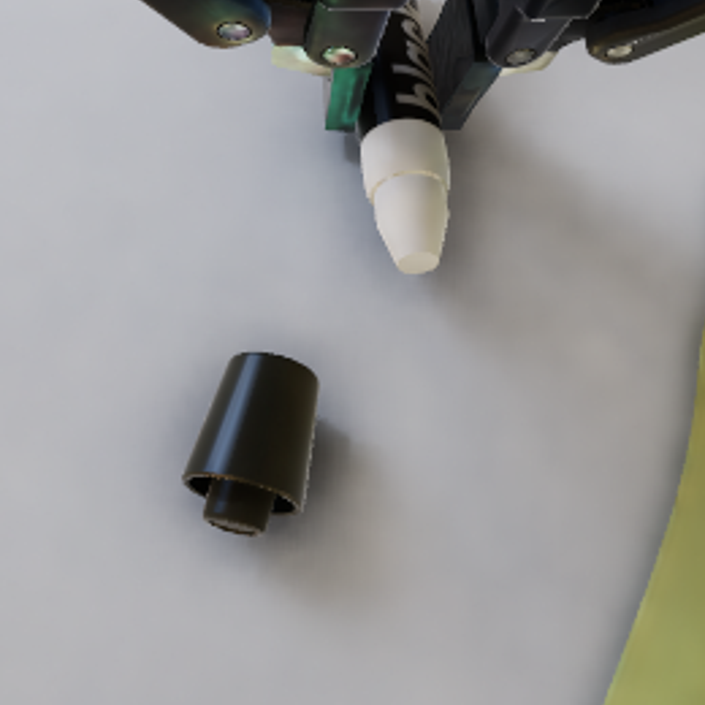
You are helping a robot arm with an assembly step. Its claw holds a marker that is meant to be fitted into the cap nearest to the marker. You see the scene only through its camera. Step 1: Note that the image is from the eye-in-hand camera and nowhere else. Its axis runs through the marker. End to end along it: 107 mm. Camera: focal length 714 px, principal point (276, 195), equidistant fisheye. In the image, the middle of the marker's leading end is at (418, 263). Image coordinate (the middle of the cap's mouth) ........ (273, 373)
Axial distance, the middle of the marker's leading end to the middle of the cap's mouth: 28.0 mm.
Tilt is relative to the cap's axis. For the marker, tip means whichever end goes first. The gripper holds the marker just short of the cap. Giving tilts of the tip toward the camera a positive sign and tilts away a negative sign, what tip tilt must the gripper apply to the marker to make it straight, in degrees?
+3.3°
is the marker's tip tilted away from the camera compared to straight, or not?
yes
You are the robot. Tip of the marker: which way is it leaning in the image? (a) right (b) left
a
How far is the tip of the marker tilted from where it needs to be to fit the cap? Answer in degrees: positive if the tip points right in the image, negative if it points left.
+13.1°
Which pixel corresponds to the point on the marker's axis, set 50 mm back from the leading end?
(392, 75)
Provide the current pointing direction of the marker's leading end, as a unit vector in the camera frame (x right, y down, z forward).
[0.00, 0.81, -0.58]
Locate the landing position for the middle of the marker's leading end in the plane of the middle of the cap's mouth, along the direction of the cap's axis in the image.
(398, 397)
